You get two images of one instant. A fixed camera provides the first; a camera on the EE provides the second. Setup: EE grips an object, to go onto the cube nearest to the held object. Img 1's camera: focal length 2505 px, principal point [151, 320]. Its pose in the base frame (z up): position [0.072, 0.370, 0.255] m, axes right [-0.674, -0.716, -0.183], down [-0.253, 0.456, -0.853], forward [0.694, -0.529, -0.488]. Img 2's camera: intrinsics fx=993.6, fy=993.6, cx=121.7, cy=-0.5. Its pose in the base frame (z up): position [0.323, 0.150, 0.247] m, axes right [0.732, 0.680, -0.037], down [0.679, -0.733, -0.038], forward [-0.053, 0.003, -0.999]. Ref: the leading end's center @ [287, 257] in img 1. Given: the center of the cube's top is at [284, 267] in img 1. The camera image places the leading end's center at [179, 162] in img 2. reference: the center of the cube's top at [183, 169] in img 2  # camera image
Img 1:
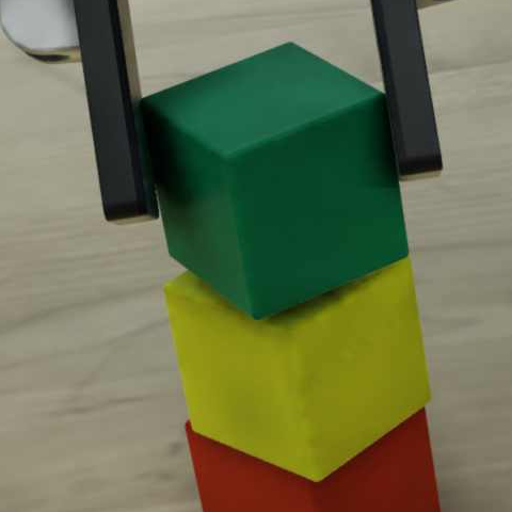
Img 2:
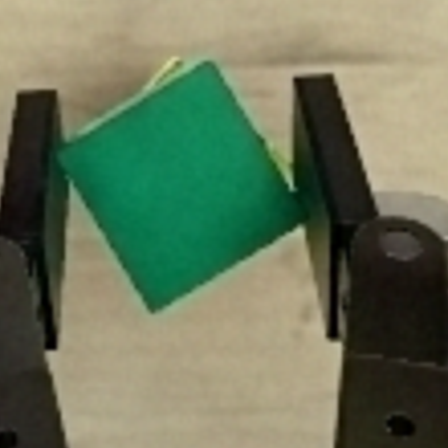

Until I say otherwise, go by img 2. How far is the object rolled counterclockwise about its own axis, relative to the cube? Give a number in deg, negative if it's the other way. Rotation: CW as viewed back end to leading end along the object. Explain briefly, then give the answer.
Across its leading end, its midline runs from [112, 203] to [245, 122]
Matched to the cube, that would run from [125, 220] to [232, 105]
So it's rolled about 16° clockwise
Final answer: -16

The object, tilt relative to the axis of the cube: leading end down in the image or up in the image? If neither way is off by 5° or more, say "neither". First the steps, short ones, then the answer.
Leading end at [179, 162]
20 mm back along its center line: [180, 178]
If it were straight, that would be at [181, 178]
The difference has a component of 0.3 px down in the image
At about 6.1 px/mm, that's 0.3 / 6.1 = 0.0 mm
Its back end leans asin(0.0 / 20) = 0° that way
Final answer: neither

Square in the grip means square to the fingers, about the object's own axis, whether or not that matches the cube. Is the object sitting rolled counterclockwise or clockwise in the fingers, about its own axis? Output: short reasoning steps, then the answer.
Across its leading end, its midline runs from [112, 203] to [245, 122]
Square in the fingers, that would run from [101, 167] to [257, 158]
So it's rolled about 28° counterclockwise
Final answer: Counterclockwise

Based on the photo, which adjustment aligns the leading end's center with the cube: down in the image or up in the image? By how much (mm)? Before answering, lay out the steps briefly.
Leading end at [179, 162], cube at [183, 169]
Gap along the axis ≈ 2.6 mm
Pushed straight on, it lands at [178, 161]
Its miss has a component of 8.0 px up in the image
Scale that way ≈ 5.36 px/mm
Offset = 8.0 / 5.36 = 1.5 mm
Final answer: Down, 1.5 mm
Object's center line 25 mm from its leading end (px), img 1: [264, 119]
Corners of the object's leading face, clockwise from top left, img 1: [167, 257], [317, 196], [412, 257], [255, 323]
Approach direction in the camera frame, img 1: [0.18, 0.85, 0.49]
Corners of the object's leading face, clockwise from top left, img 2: [71, 134], [203, 53], [288, 191], [153, 272]
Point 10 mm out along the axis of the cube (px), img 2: [184, 176]
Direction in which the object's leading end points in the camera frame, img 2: [0.04, 0.04, 1.00]
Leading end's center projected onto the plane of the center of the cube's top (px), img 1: [290, 271]
